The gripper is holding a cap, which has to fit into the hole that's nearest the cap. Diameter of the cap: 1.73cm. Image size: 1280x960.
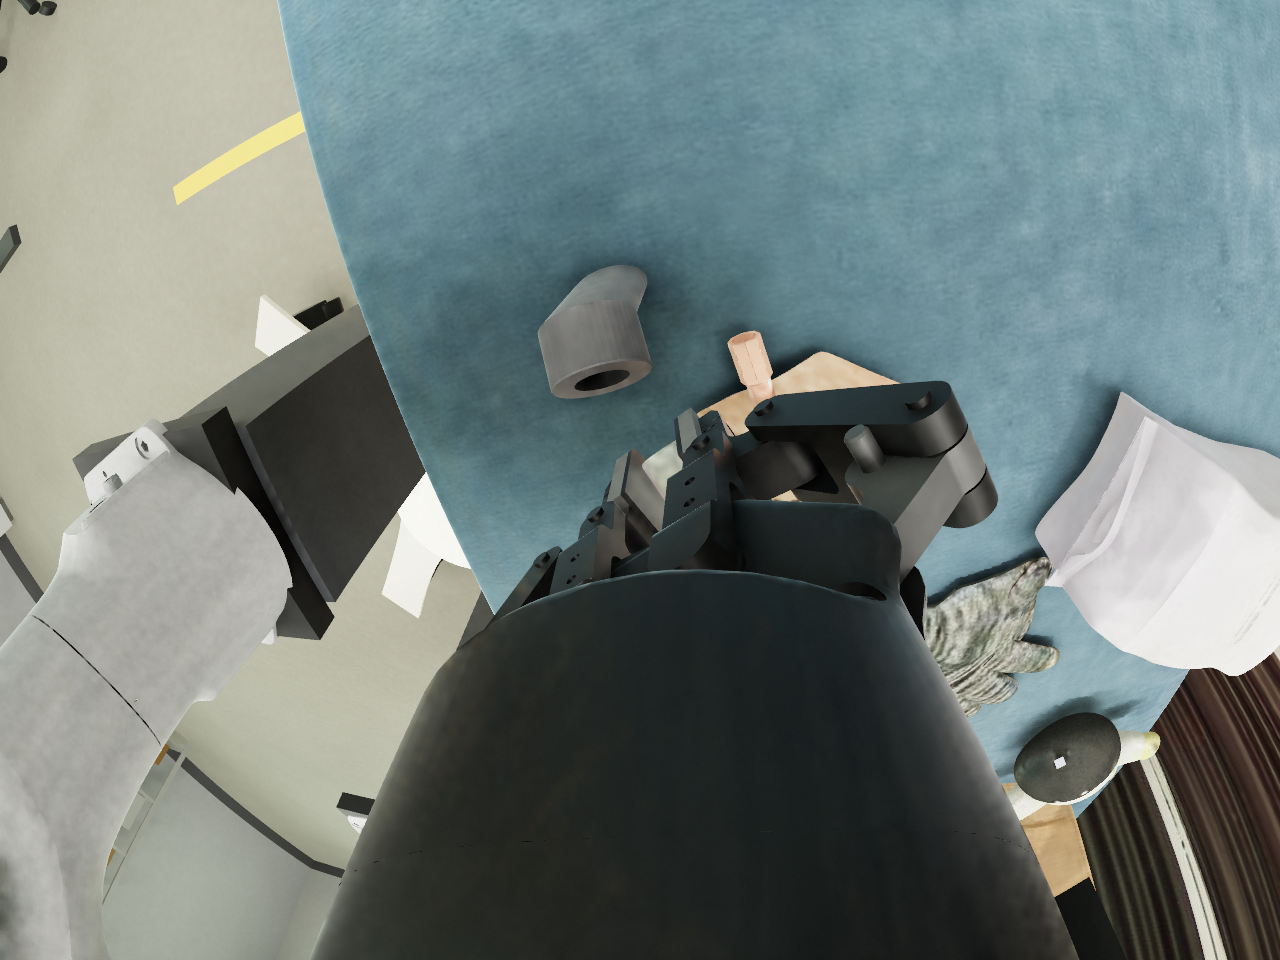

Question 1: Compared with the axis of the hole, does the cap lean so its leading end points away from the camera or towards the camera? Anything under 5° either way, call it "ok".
ok
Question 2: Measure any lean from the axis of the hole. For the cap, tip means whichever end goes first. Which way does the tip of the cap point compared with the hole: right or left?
Left
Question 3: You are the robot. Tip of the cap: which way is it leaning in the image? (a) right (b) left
b
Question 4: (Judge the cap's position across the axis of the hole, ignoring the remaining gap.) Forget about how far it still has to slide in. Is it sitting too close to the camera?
No
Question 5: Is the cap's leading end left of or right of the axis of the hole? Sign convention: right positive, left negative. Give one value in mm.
13
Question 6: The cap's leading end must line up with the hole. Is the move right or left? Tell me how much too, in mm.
left, 13 mm
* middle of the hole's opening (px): x=602, y=380
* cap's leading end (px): x=663, y=450
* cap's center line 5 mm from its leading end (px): x=671, y=462
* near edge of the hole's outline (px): x=599, y=372
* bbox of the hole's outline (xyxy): [574, 369, 629, 390]
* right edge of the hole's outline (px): x=630, y=373
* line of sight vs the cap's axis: 86°
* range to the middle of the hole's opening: 18.1 cm
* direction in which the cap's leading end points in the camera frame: [-0.55, -0.83, 0.05]
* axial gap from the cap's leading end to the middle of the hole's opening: 26 mm
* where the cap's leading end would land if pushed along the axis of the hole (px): x=642, y=374
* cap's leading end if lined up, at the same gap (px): x=622, y=458
